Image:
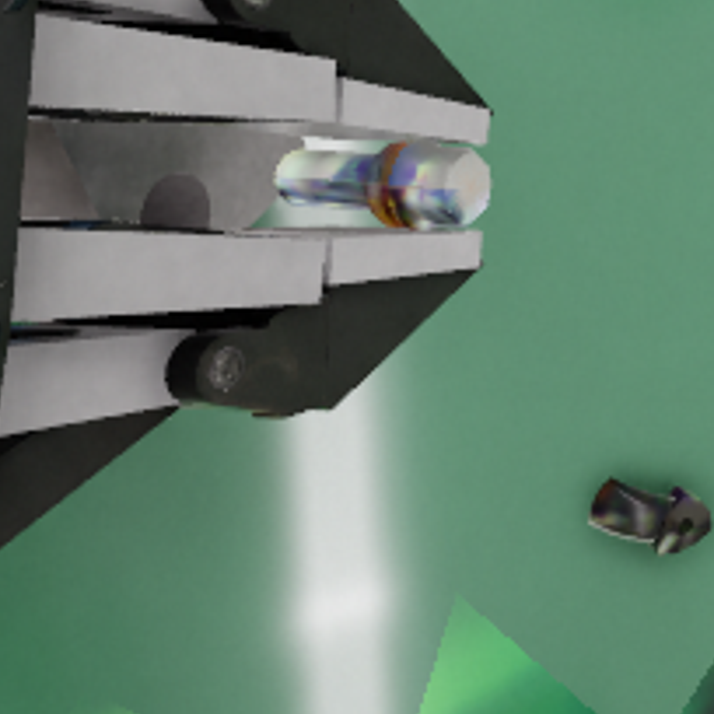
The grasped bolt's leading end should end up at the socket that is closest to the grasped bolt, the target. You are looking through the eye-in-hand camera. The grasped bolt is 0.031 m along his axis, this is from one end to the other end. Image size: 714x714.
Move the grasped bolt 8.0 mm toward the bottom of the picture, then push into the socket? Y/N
No. Tilt the grasped bolt's back end 11° to the far side, pivoting on its leading end. Then make that move, and slide it straight in.
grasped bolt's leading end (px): (295, 177)
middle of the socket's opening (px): (177, 218)
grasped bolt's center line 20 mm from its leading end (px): (408, 184)
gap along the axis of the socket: 17.6 mm
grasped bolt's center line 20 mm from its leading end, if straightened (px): (420, 184)
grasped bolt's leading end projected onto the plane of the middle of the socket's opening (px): (181, 170)
